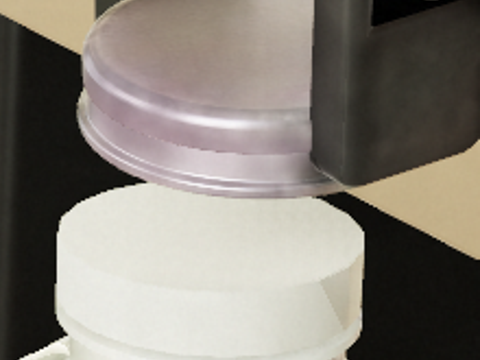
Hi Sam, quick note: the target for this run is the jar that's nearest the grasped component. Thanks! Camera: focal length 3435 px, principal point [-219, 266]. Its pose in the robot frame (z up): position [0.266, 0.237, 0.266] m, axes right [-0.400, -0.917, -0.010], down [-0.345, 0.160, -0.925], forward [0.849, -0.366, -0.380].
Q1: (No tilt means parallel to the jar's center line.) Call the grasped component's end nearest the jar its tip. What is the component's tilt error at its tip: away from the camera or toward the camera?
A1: The tip is off by 6° away from the camera.
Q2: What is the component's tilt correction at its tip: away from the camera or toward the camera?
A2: The tip needs 6° toward the camera.
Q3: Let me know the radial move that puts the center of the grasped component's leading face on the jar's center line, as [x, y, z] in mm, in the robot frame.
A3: [5.4, 2.8, 0.0]
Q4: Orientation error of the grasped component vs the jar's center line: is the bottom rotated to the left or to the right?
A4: Right
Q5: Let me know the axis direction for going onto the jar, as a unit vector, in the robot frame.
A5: [0.00, 0.00, -1.00]
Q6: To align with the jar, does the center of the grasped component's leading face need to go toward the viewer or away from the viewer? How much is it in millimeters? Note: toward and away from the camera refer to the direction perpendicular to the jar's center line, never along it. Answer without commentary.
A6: Away, 3.1 mm
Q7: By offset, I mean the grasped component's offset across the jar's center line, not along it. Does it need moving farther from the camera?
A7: Yes.
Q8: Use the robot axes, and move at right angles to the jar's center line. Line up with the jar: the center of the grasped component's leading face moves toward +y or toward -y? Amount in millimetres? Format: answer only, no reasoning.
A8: +y, 2.8 mm
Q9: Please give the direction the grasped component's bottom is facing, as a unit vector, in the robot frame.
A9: [0.08, -0.09, -0.99]
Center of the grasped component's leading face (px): [257, 119]
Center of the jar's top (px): [210, 233]
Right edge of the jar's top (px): [366, 239]
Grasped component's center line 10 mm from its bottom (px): [257, 46]
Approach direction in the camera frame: [0.01, 0.92, 0.38]
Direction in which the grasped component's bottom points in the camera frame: [0.06, 0.88, 0.47]
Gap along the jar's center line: 16.6 mm
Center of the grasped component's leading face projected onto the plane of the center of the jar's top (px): [251, 244]
